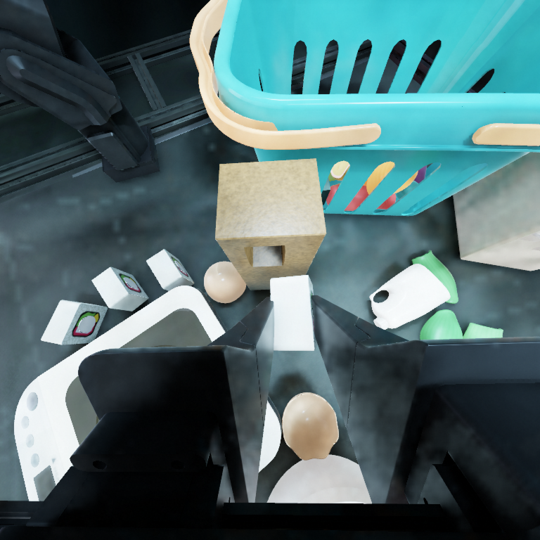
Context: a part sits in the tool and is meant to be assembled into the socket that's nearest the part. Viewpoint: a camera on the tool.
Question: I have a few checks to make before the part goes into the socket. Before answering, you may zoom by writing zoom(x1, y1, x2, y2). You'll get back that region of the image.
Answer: zoom(200, 230, 390, 420)
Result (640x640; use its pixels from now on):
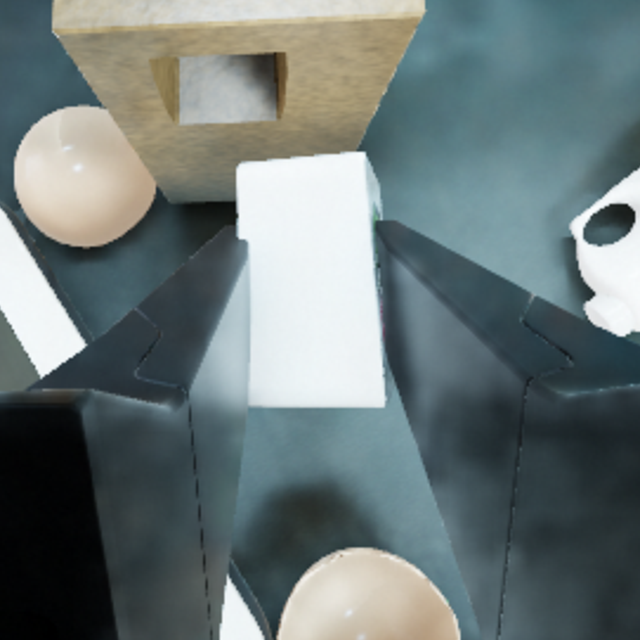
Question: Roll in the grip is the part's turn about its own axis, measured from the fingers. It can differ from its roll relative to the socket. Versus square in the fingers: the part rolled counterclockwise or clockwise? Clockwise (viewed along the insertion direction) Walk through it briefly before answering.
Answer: Across its leading end, its midline runs from (259, 178) to (372, 168)
Square in the fingers, that would run from (257, 176) to (371, 171)
So it's rolled about 13° counterclockwise
Answer: Counterclockwise
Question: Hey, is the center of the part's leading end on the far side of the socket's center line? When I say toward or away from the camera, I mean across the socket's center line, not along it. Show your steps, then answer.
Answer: Leading end at (314, 173), socket at (223, 93)
Gap along the axis ≈ 14.8 mm
Pushed straight in, it lands at (308, 94)
Its miss has a component of 6.2 px to the far side
Scale that way ≈ 2.01 px/mm
Offset = 6.2 / 2.01 = 3.1 mm
Answer: Yes
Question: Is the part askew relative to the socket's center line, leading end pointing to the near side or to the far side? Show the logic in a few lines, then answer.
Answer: If it were straight, the part would be seen about 76° from end-on
It's seen about 79° from end-on
Its back end leans 79 - 76 = 3° to the far side, so its leading end points to the near side
Answer: Near side
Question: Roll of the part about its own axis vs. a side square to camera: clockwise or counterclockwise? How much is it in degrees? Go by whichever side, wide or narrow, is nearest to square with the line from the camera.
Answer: Counterclockwise, 9°
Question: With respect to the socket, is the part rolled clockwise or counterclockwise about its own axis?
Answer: Counterclockwise
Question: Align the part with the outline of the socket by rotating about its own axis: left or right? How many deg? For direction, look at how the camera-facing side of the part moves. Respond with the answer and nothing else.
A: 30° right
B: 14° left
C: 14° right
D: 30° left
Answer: C
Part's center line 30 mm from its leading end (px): (326, 353)
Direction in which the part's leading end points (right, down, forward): [-0.03, -0.97, 0.26]
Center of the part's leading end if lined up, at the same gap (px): (225, 173)
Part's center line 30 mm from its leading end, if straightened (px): (327, 354)
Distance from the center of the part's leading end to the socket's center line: 15.8 mm
